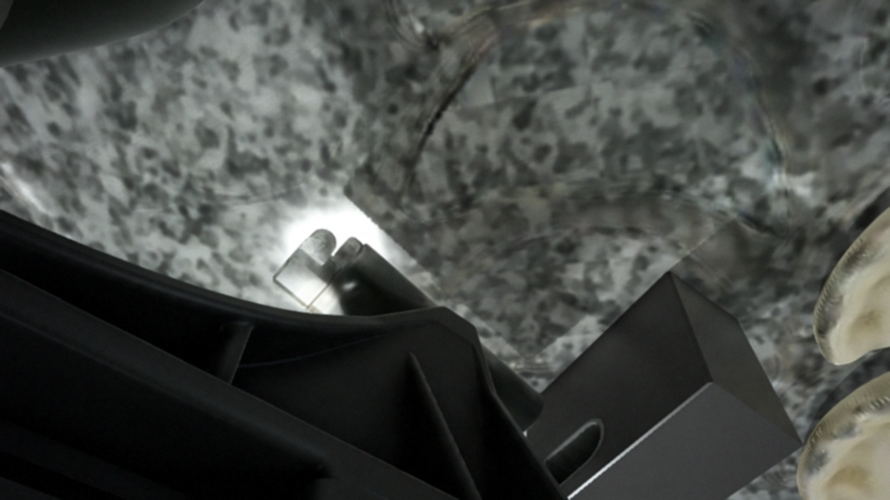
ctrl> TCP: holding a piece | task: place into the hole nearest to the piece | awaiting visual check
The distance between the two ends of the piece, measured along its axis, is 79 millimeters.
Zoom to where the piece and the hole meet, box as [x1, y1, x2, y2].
[210, 20, 690, 500]
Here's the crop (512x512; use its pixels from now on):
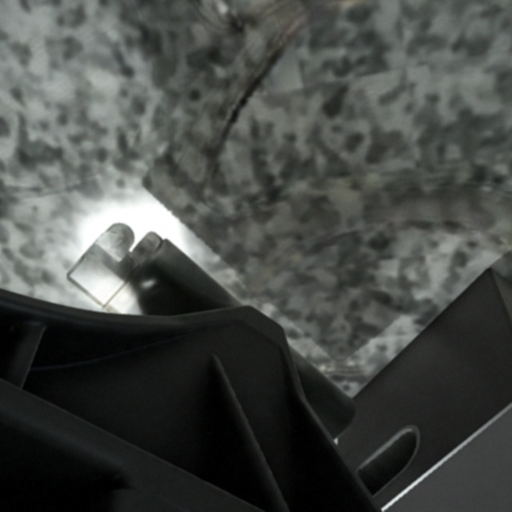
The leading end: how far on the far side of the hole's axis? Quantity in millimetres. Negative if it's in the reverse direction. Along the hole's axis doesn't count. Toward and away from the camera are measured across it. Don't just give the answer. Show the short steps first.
Leading end at [326, 433], hole at [382, 466]
Gap along the axis ≈ 10.7 mm
Pushed straight in, it lands at [358, 454]
Its miss has a component of 27.0 px further from the camera
Scale that way ≈ 1.79 px/mm
Offset = 27.0 / 1.79 = 15.1 mm
Answer: 15.1
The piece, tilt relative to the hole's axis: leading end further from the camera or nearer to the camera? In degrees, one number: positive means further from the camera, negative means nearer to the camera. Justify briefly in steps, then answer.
If it were straight, the piece would be seen about 68° from end-on
It's seen about 63° from end-on
Its tail end leans 68 - 63 = 5° nearer to the camera, so its leading end points further from the camera
Answer: 5
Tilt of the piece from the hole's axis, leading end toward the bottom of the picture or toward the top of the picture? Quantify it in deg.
down, 6°
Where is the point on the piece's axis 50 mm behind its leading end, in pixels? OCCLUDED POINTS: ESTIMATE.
[185, 316]
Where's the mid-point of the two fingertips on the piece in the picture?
[224, 350]
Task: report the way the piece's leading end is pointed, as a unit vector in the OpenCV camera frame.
[0.74, 0.65, 0.19]
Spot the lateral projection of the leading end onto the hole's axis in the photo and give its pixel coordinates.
[347, 444]
